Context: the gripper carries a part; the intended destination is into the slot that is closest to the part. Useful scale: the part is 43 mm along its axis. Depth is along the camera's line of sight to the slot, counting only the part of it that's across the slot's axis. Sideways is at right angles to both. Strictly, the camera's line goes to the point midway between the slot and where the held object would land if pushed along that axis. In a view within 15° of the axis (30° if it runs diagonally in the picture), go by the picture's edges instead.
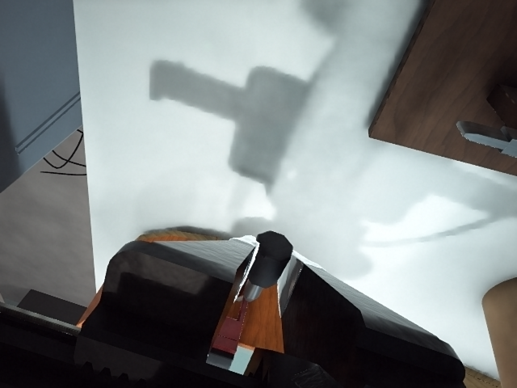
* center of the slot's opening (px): (234, 296)
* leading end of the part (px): (248, 297)
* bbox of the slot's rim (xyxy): [219, 274, 248, 319]
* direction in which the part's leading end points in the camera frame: [-0.29, 0.73, 0.62]
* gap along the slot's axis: 9 mm
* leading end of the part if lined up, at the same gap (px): (238, 287)
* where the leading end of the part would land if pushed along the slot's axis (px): (244, 305)
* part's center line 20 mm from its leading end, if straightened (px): (258, 276)
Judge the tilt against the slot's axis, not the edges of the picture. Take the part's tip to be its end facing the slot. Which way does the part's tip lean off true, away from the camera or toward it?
Toward
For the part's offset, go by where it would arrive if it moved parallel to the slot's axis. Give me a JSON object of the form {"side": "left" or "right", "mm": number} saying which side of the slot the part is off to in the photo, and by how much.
{"side": "right", "mm": 7}
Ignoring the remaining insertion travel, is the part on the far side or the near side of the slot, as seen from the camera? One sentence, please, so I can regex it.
It is on the near side.
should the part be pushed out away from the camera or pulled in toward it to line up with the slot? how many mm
pushed out away from the camera, 3 mm
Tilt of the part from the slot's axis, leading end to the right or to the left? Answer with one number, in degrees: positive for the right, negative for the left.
-0.7
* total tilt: 3.8°
